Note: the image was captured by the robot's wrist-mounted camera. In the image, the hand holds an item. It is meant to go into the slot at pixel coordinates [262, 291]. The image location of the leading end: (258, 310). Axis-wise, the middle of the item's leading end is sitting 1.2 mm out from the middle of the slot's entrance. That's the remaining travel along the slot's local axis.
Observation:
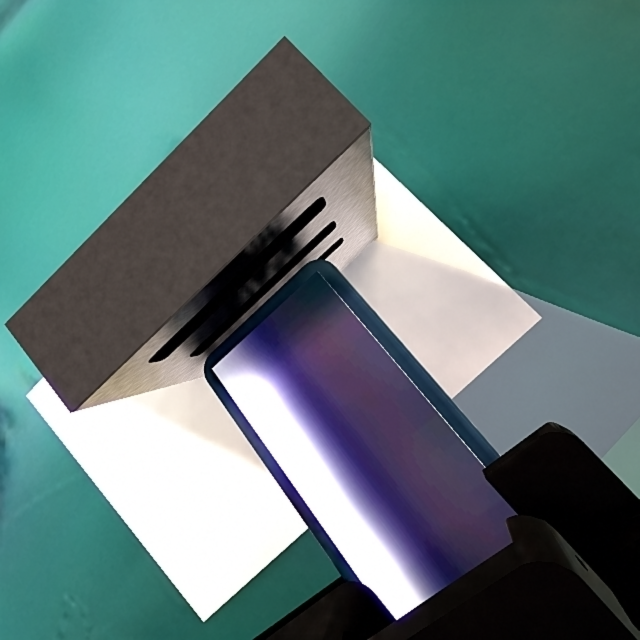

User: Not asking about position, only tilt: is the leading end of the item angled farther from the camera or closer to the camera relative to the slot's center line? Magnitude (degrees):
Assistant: farther, 7 degrees

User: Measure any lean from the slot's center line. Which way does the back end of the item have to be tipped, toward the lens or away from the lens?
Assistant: Away from the lens

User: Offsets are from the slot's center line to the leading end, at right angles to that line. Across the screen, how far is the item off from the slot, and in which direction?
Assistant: 7.2 mm to the left

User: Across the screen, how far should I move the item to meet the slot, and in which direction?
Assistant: 7.2 mm to the right

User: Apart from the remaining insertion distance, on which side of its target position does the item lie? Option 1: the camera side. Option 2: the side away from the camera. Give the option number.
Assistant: 2

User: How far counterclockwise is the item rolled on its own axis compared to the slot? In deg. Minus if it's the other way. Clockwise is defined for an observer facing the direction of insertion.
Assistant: 4

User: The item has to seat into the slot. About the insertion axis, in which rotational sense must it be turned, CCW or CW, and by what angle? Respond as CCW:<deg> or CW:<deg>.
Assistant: CW:4

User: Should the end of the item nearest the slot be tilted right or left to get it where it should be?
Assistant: left

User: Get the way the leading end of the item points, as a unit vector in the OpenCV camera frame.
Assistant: [-0.62, -0.75, 0.24]

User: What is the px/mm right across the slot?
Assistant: 2.3

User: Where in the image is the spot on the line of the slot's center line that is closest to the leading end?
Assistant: (264, 293)

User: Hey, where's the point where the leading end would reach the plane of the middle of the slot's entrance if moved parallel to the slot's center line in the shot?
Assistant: (256, 308)

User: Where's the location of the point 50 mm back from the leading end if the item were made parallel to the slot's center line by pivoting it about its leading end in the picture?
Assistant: (327, 391)
